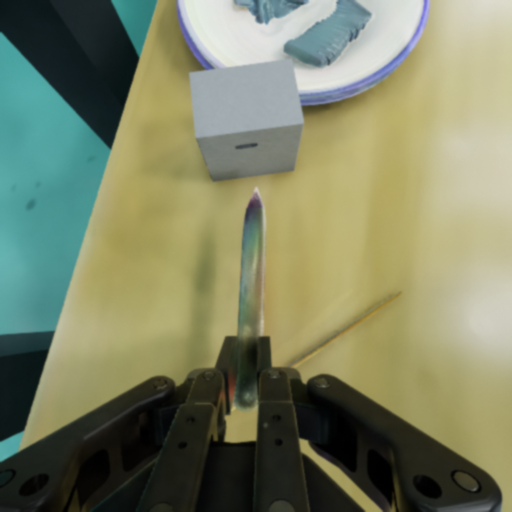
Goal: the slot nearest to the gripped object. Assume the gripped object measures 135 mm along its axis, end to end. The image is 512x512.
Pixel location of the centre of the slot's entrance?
(246, 146)

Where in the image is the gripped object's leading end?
(256, 186)

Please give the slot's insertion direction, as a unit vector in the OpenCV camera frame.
[-0.13, -0.97, 0.21]

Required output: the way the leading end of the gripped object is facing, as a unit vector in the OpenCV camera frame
[0.04, -0.97, 0.22]

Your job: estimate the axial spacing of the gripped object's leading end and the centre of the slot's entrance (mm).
28

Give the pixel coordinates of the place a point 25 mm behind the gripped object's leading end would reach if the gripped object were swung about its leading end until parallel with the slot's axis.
(261, 222)

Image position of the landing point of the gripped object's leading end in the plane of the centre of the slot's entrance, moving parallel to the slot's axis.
(251, 148)

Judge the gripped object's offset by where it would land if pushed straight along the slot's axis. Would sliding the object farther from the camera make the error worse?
Yes

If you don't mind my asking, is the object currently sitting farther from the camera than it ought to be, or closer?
farther

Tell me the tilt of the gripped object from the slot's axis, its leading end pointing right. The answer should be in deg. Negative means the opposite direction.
10

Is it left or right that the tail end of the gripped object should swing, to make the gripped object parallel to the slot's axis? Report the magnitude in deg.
10° right

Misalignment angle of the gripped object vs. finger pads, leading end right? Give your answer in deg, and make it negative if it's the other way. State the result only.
3

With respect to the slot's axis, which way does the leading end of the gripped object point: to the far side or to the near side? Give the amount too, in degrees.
1° to the far side
